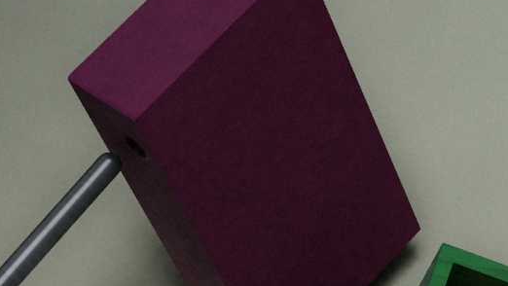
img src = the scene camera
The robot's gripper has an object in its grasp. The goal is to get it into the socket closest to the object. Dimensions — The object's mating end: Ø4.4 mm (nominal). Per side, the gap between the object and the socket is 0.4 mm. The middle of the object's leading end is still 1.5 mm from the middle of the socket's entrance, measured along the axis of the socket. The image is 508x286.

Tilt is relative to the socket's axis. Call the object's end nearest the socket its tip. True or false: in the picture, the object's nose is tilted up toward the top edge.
True
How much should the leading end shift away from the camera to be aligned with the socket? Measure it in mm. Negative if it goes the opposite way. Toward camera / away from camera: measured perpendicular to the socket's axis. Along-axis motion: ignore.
-7.2
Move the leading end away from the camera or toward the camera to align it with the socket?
Toward
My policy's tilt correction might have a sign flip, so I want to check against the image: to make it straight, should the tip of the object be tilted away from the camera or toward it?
The tip should be tilted toward the camera.
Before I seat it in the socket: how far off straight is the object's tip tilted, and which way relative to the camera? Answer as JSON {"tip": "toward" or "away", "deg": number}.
{"tip": "away", "deg": 3}
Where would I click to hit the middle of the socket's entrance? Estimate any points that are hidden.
(135, 147)
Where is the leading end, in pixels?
(117, 155)
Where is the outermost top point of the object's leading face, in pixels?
(107, 147)
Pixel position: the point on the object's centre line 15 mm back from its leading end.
(60, 219)
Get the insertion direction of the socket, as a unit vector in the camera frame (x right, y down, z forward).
[0.66, -0.68, 0.32]
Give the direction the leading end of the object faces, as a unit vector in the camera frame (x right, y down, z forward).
[0.60, -0.72, 0.36]
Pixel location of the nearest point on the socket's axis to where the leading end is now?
(128, 153)
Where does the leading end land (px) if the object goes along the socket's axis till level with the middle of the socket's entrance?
(123, 149)
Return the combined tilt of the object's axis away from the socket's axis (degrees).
4
